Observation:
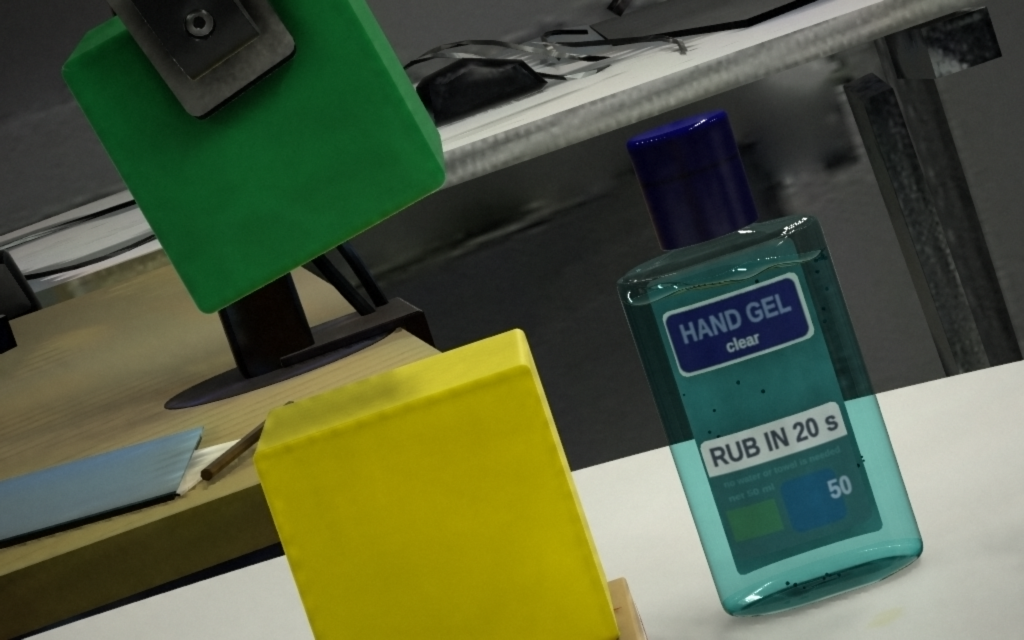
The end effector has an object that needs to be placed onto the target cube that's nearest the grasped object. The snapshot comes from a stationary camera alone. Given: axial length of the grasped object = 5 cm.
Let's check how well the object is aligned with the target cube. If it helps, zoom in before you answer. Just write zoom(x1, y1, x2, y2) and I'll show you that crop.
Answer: zoom(120, 0, 650, 530)
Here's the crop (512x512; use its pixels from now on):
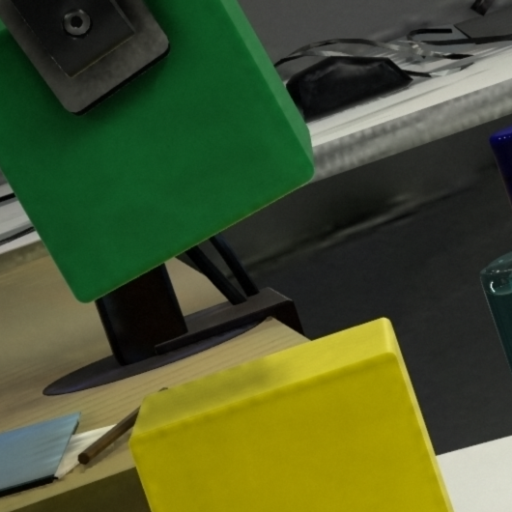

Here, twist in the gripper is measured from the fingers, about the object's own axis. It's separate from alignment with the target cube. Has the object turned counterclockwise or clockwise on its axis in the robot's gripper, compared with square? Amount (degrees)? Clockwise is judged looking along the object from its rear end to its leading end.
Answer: counterclockwise, 1 degree

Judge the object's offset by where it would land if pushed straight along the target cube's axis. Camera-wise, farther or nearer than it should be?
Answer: Farther

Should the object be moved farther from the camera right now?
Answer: No

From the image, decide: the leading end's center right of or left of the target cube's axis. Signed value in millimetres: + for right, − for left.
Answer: -1

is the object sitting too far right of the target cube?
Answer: no

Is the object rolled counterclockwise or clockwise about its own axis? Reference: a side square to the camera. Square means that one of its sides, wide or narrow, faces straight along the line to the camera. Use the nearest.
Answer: clockwise

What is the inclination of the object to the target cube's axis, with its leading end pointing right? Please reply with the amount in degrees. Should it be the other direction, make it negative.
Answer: +11

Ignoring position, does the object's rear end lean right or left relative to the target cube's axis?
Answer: left

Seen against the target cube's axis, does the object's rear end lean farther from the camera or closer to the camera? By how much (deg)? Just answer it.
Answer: closer, 4 degrees

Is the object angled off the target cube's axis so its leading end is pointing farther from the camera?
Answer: yes
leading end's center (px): (201, 221)
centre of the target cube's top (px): (262, 374)
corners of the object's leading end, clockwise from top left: (93, 259), (314, 137), (319, 179), (81, 310)
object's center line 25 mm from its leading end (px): (135, 104)
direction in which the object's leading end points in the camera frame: [0.48, 0.85, 0.19]

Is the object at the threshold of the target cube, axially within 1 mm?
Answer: no
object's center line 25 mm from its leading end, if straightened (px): (158, 93)
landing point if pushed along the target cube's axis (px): (251, 365)
